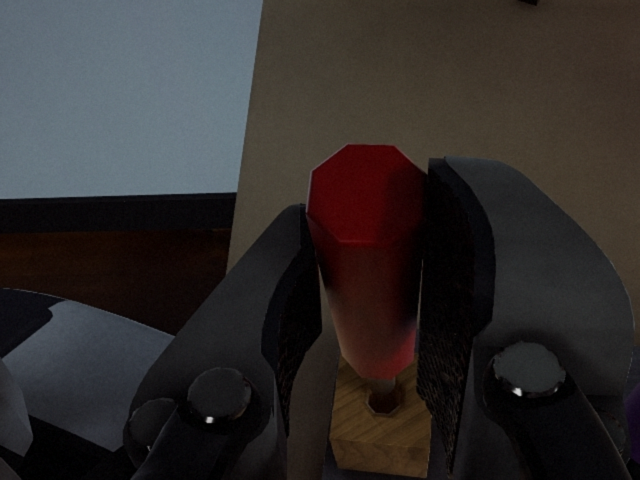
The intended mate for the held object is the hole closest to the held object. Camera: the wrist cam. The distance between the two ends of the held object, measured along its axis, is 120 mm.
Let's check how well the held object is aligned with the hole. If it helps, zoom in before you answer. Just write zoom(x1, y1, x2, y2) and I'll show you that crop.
zoom(320, 310, 450, 440)
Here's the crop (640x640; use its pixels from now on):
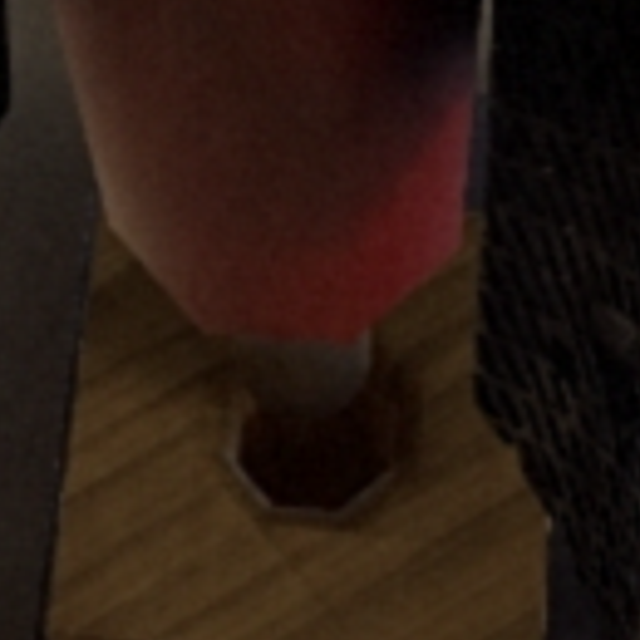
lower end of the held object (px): [302, 355]
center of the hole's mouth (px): [310, 419]
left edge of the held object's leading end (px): [234, 358]
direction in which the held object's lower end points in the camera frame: [0.10, 0.43, 0.90]
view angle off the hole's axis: 20°
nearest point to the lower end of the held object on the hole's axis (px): [310, 413]
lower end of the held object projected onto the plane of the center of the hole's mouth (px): [302, 361]
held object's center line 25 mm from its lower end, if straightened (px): [291, 192]

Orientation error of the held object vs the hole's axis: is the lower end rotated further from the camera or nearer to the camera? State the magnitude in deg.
8° further

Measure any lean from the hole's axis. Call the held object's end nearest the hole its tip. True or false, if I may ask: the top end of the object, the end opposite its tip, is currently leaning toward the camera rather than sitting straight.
True

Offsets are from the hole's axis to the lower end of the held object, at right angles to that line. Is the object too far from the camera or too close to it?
Too far from the camera, by 3.8 mm.

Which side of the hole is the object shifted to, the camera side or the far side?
The far side, 3.8 mm.
